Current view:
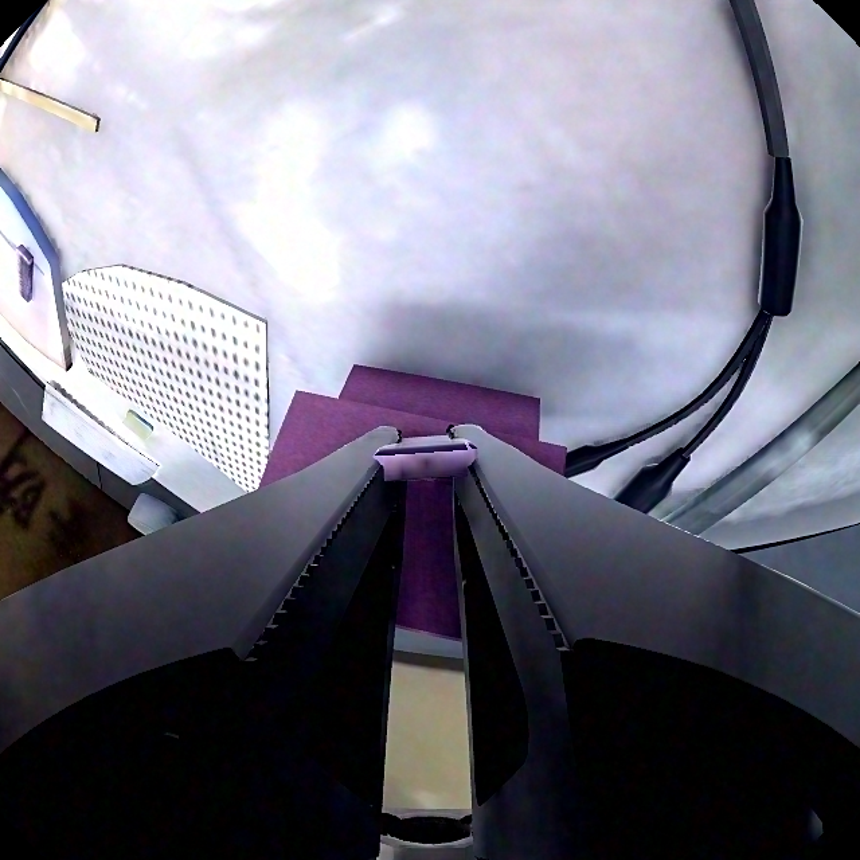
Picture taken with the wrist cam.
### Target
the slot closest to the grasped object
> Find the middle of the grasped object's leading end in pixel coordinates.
(429, 445)
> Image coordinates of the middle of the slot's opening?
(429, 467)
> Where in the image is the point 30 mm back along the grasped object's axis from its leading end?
(426, 456)
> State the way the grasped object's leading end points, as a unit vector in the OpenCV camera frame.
[0.01, -0.01, 1.00]
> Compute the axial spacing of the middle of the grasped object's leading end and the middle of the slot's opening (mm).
4 mm
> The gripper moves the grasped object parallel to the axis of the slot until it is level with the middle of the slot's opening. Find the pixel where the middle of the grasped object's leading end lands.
(429, 452)
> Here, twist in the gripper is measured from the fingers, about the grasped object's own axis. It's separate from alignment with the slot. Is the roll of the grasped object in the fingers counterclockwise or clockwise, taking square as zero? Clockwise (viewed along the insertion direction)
Counterclockwise
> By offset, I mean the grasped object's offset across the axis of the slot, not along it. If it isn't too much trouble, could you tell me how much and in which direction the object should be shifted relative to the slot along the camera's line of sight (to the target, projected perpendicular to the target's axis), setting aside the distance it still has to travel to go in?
4 mm toward the camera
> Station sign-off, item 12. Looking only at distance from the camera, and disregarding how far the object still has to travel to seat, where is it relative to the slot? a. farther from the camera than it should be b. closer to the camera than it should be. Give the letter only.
a
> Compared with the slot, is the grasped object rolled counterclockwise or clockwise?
Counterclockwise
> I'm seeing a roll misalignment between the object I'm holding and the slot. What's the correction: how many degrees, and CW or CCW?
17° CW
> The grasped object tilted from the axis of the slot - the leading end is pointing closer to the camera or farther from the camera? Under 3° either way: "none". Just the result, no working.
Farther
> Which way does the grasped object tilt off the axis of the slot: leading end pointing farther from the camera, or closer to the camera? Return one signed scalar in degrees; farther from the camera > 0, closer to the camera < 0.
+25
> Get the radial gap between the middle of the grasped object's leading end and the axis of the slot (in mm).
4 mm
